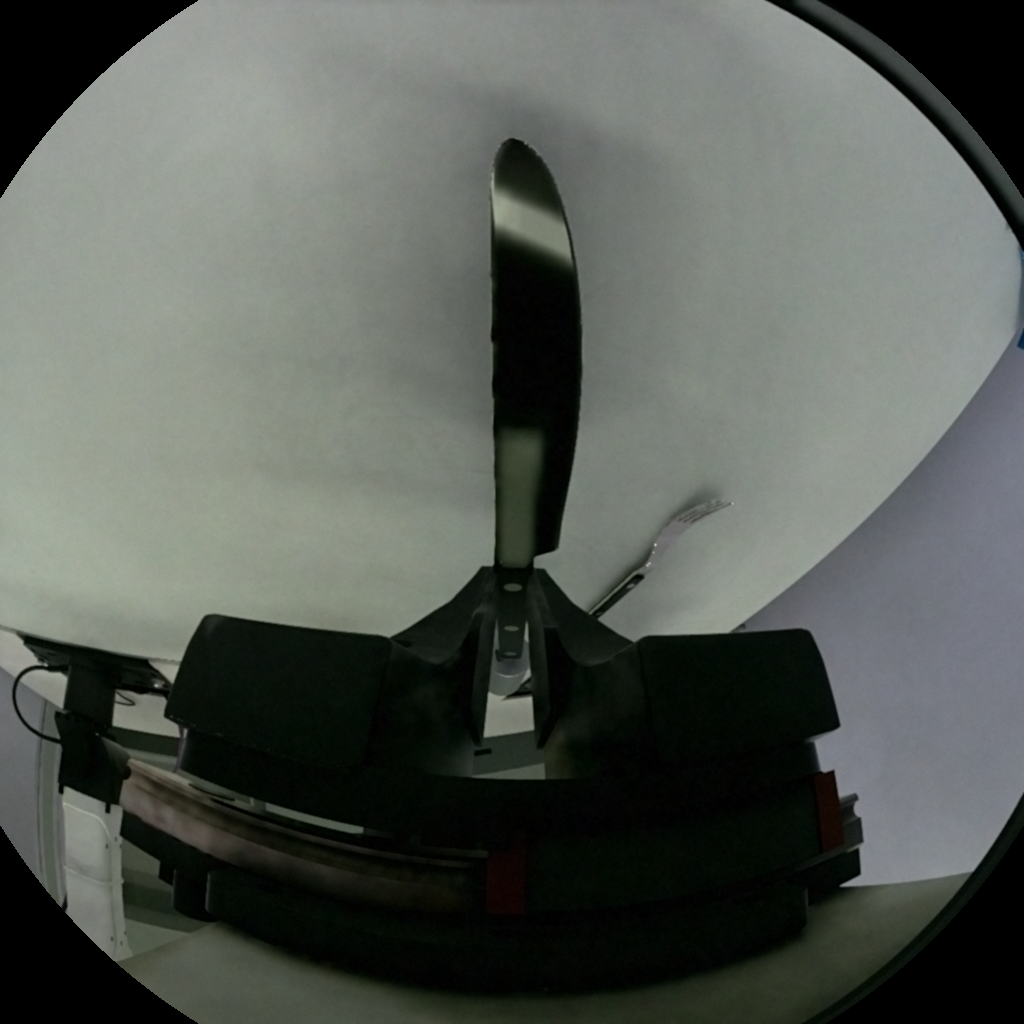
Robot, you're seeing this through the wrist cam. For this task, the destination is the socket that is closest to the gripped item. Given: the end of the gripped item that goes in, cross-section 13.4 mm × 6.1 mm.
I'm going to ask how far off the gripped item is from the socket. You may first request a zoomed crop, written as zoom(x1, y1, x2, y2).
zoom(460, 590, 560, 690)
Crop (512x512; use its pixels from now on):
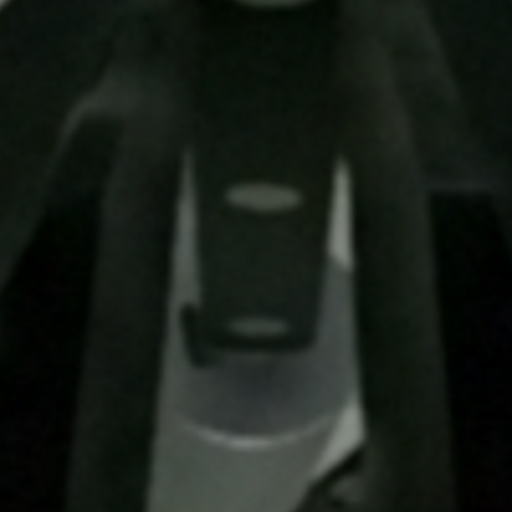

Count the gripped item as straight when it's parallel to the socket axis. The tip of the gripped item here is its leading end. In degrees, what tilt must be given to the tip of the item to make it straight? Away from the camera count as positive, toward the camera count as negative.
-7.6°

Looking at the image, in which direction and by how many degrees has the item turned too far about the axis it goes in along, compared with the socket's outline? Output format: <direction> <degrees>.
clockwise 13.5

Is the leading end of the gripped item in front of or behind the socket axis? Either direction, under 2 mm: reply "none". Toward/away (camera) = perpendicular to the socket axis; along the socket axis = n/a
none

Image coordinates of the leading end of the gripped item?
(258, 332)

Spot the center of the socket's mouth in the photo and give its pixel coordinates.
(249, 327)

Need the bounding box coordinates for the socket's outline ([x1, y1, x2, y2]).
[175, 284, 323, 370]

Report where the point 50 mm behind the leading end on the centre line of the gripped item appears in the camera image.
(265, 196)

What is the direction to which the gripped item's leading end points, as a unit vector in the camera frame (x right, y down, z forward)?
[-0.02, 0.56, 0.83]

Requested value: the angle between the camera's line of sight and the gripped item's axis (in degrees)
14.6°

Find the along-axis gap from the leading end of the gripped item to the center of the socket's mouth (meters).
0.002 m

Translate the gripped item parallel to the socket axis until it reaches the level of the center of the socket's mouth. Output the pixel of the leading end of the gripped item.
(256, 339)
